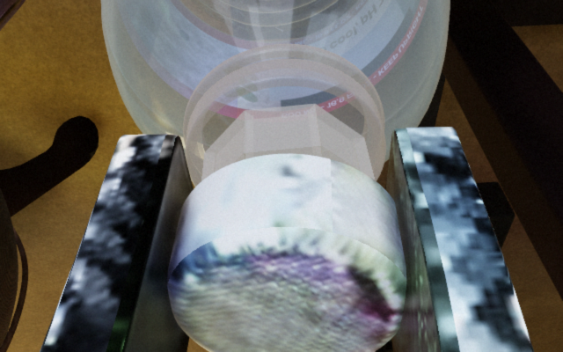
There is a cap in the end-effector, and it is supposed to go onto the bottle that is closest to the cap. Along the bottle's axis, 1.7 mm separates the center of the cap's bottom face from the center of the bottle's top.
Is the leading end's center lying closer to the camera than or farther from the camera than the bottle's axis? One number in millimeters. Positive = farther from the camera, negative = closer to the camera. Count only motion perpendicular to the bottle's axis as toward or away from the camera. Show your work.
Leading end at [289, 237], bottle at [289, 212]
Gap along the axis ≈ 1.7 mm
Pushed straight on, it lands at [289, 227]
Its miss has a component of 14.4 px farther from the camera
Scale that way ≈ 5.48 px/mm
Offset = 14.4 / 5.48 = 2.6 mm
So: 2.6

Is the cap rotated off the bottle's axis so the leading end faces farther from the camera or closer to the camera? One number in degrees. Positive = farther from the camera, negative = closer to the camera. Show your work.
If it were straight, the cap would be seen about 51° from end-on
It's seen about 49° from end-on
Its rear end leans 51 - 49 = 2° closer to the camera, so its leading end points farther from the camera
So: 2

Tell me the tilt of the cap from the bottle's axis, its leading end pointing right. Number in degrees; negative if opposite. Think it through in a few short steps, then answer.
Leading end at [289, 237]
10 mm back along its center line: [287, 309]
If it were straight, that would be at [295, 310]
The difference has a component of 6.9 px left
At about 9.42 px/mm, that's 6.9 / 9.42 = 0.7 mm
Its rear end leans asin(0.7 / 10) = 4° that way, so its leading end points right
So: 4

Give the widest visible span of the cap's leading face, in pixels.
225

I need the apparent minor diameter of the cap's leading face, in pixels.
149

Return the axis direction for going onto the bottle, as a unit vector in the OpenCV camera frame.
[-0.04, -0.69, 0.73]

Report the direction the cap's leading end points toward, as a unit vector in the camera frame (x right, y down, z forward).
[0.03, -0.67, 0.74]

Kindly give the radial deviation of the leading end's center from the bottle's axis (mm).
2.6

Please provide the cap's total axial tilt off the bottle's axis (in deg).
4
